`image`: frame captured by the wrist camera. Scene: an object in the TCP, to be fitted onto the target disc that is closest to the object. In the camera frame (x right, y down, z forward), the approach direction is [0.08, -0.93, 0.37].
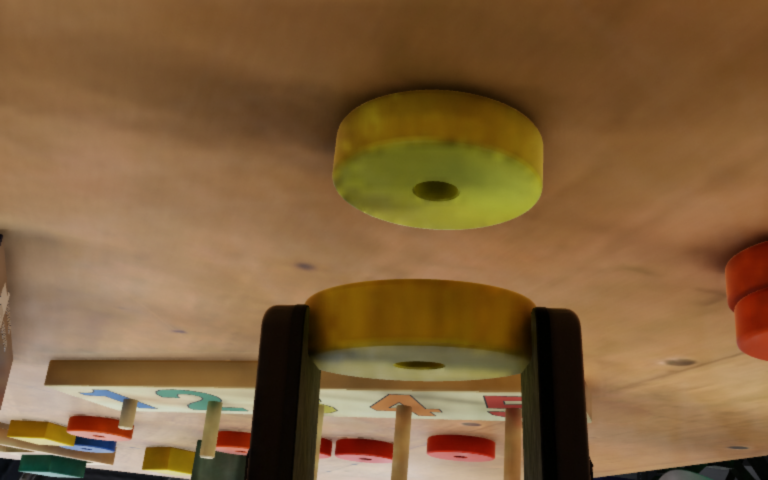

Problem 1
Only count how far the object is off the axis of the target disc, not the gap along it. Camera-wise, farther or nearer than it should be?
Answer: Nearer

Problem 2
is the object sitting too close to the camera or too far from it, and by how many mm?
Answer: too close to the camera, 3.4 mm

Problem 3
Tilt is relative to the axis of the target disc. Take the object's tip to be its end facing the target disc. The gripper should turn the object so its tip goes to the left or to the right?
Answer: So the tip goes to the right.

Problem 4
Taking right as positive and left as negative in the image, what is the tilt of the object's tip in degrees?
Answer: -3°

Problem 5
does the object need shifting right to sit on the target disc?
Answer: yes

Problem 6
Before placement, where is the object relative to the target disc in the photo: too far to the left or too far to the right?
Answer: It's too far to the left.

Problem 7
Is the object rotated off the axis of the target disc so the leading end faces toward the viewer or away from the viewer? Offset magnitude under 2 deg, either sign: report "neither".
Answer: Toward

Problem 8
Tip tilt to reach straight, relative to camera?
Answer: 4° away from the camera.

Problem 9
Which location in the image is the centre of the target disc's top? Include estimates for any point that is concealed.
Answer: (435, 191)

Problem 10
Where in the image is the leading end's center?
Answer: (420, 306)

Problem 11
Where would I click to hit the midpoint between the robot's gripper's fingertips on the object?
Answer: (419, 321)

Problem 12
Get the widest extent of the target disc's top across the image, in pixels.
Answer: 210 px

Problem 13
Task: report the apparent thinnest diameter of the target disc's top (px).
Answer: 90 px

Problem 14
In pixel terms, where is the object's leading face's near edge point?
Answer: (421, 276)

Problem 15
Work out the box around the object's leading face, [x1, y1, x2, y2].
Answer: [304, 277, 537, 329]

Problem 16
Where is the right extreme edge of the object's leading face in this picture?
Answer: (536, 308)

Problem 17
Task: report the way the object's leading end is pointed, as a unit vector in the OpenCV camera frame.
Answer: [0.03, -0.95, 0.30]

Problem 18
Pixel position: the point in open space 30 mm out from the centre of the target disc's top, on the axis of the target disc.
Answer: (424, 364)

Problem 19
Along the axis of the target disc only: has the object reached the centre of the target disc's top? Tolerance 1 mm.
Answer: No

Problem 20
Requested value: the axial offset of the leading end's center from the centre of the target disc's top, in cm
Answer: 2.17 cm

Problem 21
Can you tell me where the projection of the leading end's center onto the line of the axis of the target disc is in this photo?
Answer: (427, 313)

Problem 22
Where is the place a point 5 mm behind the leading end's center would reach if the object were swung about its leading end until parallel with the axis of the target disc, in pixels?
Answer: (417, 337)

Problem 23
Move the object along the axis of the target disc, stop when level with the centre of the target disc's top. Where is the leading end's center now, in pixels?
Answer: (428, 182)
